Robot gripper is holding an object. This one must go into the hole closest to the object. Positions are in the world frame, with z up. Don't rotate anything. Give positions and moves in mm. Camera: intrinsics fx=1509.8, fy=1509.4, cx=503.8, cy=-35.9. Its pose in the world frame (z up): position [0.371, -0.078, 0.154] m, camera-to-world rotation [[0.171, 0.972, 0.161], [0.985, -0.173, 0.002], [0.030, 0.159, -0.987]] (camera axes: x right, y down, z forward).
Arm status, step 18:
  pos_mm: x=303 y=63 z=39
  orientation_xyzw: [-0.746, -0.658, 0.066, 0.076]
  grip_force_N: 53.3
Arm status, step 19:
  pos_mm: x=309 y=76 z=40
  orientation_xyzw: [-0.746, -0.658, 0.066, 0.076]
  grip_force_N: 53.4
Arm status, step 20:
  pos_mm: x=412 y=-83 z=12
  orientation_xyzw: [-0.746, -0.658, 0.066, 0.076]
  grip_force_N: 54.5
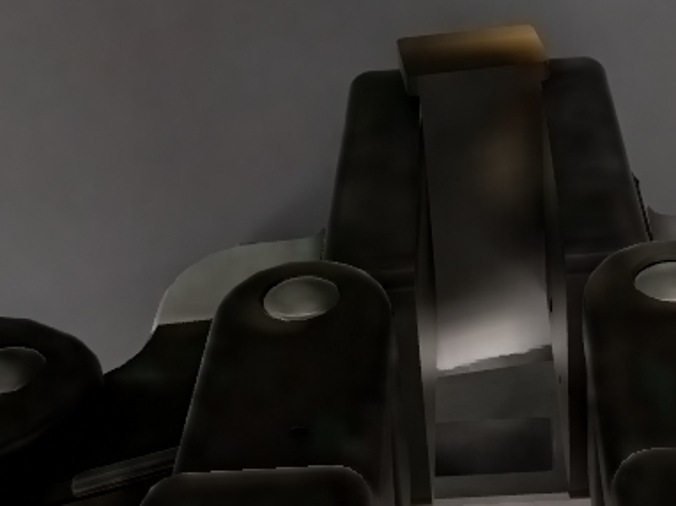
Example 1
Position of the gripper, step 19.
x=309 y=76 z=40
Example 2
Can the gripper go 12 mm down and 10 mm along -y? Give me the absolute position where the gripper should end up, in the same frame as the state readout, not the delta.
x=412 y=-93 z=0
